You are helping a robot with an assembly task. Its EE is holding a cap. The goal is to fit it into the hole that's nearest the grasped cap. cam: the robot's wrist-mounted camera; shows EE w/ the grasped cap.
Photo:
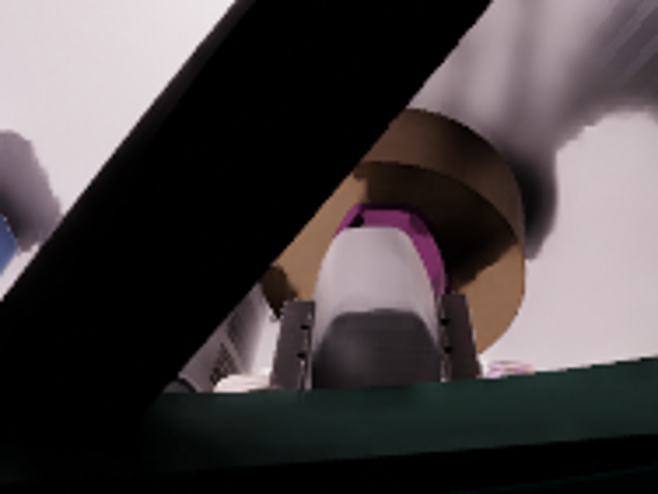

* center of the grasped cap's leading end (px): (373, 311)
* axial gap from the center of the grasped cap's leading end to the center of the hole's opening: 26.2 mm
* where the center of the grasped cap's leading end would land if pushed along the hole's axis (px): (384, 252)

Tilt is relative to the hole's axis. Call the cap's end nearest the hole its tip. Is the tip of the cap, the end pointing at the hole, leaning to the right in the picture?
No

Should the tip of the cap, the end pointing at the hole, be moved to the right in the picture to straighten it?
Yes

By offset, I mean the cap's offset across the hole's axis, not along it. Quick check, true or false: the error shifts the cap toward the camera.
True

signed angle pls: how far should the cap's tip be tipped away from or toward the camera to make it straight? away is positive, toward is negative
-15°

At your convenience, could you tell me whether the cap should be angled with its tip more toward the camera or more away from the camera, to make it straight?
Toward
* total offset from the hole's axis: 9.7 mm
